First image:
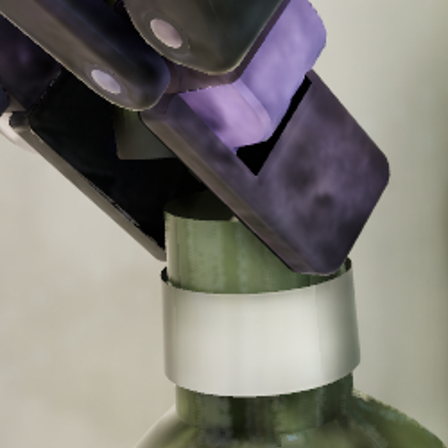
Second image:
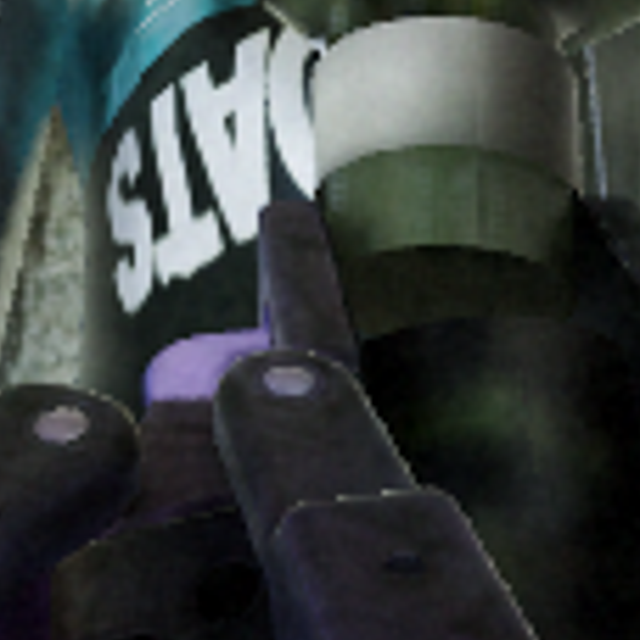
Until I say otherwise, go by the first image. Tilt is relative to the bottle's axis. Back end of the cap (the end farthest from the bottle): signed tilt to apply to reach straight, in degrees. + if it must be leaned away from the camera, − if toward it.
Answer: -4°
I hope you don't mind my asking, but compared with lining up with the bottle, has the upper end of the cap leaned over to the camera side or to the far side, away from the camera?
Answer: Far side
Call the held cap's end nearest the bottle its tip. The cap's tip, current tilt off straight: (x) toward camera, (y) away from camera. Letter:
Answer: x
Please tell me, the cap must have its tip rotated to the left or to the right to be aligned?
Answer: To the left.
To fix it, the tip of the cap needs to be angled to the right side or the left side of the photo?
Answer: It needs to be angled to the left side.
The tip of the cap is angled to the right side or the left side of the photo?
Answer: It is angled to the right side.
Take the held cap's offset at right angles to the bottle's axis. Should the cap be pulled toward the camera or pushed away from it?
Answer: pushed
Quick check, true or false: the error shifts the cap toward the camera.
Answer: True
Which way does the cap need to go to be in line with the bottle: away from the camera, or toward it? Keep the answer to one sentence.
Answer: It needs to go away from the camera.
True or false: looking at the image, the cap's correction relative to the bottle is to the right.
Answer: True
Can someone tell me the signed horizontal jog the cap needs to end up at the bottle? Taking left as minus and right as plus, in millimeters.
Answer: +4.4 mm
